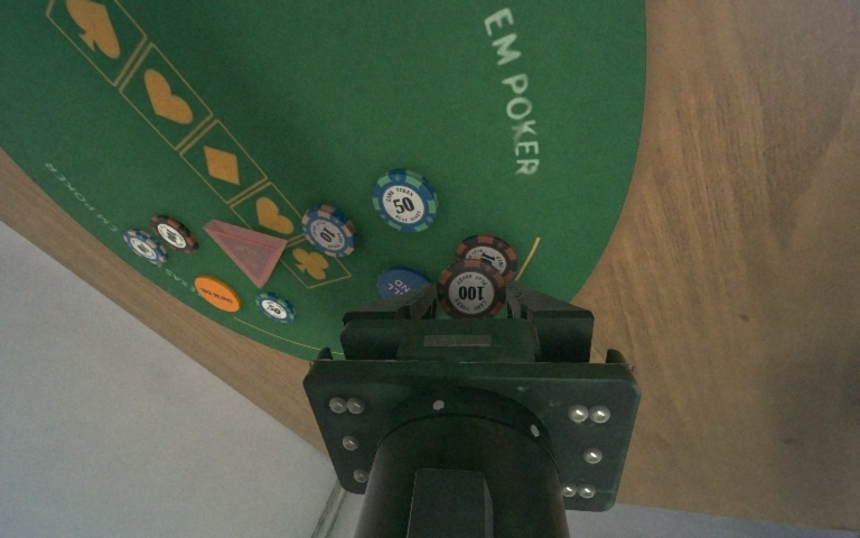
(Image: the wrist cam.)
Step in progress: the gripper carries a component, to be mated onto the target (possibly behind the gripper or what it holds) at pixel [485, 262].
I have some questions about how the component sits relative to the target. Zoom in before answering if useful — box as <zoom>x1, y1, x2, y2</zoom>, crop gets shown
<zoom>410, 200, 560, 350</zoom>
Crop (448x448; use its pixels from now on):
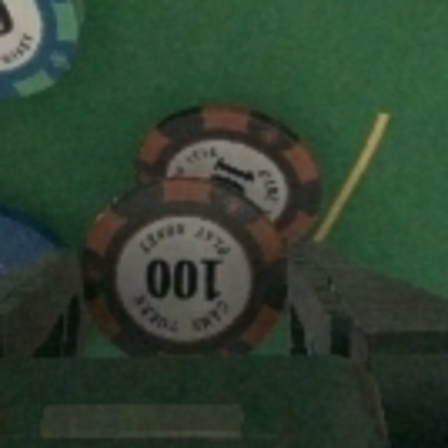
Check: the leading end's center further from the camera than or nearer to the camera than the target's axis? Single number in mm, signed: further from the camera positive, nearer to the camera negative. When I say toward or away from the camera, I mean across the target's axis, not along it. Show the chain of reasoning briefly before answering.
Leading end at (183, 273), target at (225, 188)
Gap along the axis ≈ 26.1 mm
Pushed straight on, it lands at (210, 186)
Its miss has a component of 2.4 px further from the camera
Scale that way ≈ 3.52 px/mm
Offset = 2.4 / 3.52 = 0.7 mm
Answer: 0.7
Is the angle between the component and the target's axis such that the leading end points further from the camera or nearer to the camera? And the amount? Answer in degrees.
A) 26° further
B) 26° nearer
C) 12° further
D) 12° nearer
A
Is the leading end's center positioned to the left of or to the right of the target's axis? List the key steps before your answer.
Leading end at (183, 273), target at (225, 188)
Gap along the axis ≈ 26.1 mm
Pushed straight on, it lands at (210, 186)
Its miss has a component of 14.8 px to the left
Scale that way ≈ 4.8 px/mm
Offset = 14.8 / 4.8 = 3.1 mm
Answer: left
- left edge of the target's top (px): (134, 161)
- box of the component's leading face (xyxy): [82, 175, 287, 366]
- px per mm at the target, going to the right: 4.8
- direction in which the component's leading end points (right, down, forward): [0.14, -0.30, 0.94]
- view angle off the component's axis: 21°
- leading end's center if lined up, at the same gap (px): (199, 275)
